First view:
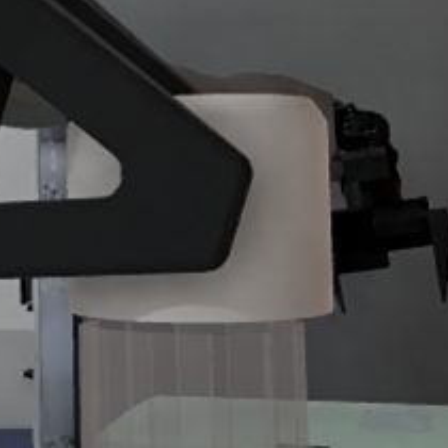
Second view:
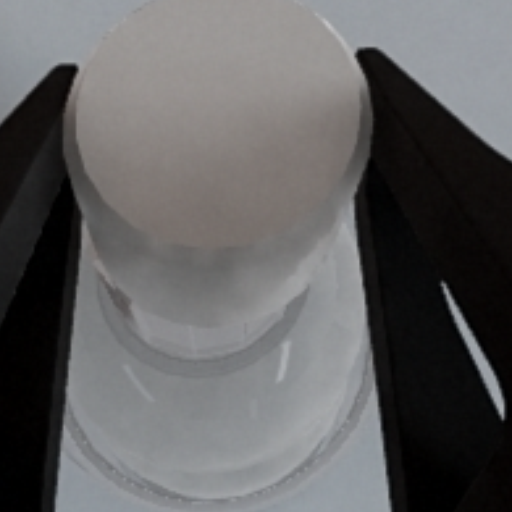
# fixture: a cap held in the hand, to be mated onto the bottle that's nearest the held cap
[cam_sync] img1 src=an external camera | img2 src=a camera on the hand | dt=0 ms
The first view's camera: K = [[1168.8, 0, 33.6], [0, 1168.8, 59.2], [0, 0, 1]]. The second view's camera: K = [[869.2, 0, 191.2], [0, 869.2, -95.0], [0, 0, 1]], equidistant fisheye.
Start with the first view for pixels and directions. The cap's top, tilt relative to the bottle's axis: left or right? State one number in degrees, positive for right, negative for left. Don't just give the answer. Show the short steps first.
Bottom at [197, 308]
20 mm back along its center line: [192, 167]
If it were straight, that would be at [193, 167]
The difference has a component of 0.8 px left
At about 7.01 px/mm, that's 0.8 / 7.01 = 0.1 mm
Its top leans asin(0.1 / 20) = 0° that way
So: 0

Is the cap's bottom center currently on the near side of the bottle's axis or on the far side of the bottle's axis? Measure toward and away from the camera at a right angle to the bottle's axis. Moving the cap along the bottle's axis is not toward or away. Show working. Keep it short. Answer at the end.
The first view: bottom at [197, 308], bottle at [191, 323]
The second view: bottom at [216, 199], bottle at [197, 217]
Let g be the gap along the axis, d the offset away from the first view's camera, and s the offset to the right in the first view
s ≈ 1.0 mm
In the first view it looks 2.1 mm out along the axis: 1.0 g + 0.08 d = 2.1
In the second view it looks 3.0 mm across the axis (right is positive): -0.98 d - 0.18 s = 3.0
Solving: g = 2.4 mm, d = -3.2 mm
So: Near side

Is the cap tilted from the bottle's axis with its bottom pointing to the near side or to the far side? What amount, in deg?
1° to the far side
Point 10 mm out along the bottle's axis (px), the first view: [189, 253]
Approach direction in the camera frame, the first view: [0.01, 0.99, -0.14]
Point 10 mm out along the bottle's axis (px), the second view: [194, 192]
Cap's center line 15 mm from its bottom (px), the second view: [217, 158]
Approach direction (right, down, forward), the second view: [0.04, 0.64, 0.77]
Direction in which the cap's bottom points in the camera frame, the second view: [0.02, 0.64, 0.77]
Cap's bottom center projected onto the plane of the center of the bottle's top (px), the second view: [216, 204]
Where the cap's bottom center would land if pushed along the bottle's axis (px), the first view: [198, 325]

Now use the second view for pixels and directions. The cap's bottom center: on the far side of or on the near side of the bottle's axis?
Far side
